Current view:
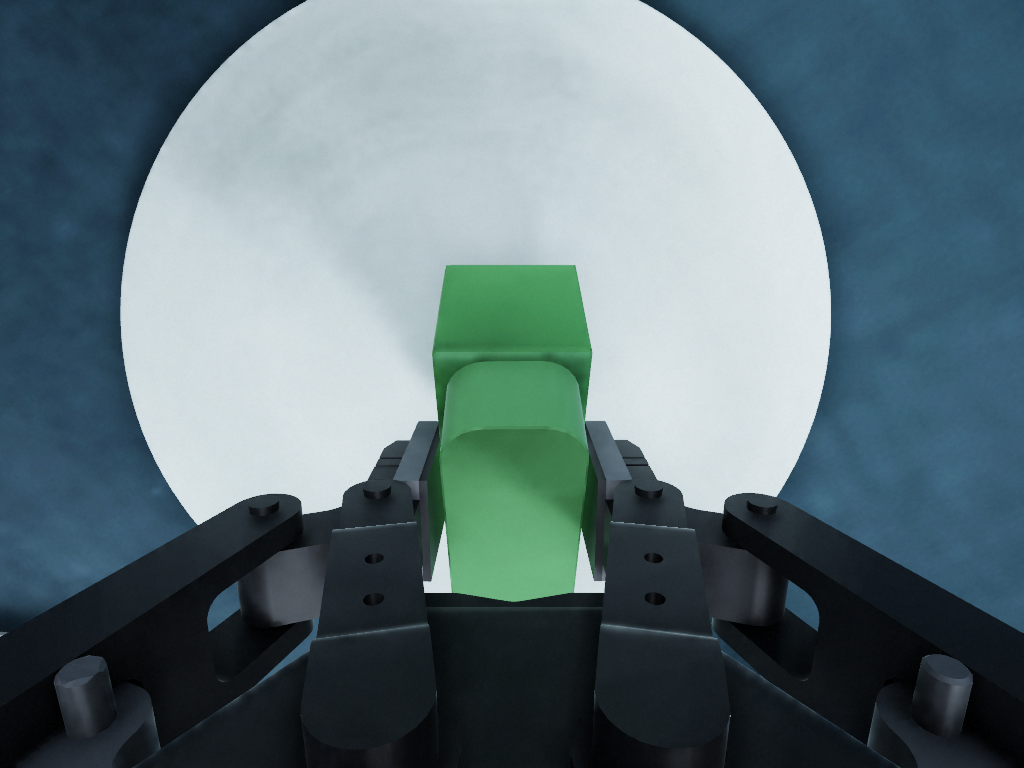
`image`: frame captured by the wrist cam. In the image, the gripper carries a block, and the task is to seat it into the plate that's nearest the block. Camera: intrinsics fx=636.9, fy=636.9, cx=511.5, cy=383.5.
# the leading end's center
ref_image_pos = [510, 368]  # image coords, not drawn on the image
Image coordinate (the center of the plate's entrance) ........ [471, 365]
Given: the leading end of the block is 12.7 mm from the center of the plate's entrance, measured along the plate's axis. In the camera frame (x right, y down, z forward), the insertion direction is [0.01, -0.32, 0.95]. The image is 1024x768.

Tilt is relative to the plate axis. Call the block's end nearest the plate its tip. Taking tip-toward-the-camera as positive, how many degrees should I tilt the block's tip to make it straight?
-20 degrees

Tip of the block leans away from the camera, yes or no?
No

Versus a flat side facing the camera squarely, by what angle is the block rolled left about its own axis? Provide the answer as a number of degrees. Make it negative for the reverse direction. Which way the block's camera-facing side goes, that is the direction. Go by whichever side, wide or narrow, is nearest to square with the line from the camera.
-1

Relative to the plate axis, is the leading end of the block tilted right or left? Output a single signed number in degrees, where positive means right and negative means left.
-4

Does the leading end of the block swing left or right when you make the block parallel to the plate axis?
Right

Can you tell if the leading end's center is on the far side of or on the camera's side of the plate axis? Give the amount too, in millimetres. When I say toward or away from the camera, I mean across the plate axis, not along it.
4.6 mm to the camera's side

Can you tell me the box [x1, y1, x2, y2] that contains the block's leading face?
[443, 262, 577, 452]

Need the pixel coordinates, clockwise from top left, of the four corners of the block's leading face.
[443, 262], [577, 262], [563, 452], [456, 452]

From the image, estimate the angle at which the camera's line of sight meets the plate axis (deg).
17

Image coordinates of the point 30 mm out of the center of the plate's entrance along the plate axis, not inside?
[463, 400]

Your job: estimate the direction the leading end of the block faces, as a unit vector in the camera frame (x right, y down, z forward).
[-0.01, -0.62, 0.78]

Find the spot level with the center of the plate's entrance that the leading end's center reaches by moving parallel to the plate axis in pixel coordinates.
[510, 355]
